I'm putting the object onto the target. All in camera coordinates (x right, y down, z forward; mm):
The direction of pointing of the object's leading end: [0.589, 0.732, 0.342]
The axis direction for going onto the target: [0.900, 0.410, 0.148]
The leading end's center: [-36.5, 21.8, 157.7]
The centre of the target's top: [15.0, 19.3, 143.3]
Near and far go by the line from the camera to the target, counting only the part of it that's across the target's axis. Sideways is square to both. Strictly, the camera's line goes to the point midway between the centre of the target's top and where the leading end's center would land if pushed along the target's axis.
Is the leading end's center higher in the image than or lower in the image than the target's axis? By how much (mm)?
lower, 20.1 mm

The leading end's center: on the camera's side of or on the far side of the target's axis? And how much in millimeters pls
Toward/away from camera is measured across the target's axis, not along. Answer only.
far side, 24.4 mm

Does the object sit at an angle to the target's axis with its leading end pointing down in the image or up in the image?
down

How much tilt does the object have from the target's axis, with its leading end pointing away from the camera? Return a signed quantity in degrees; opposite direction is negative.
+17
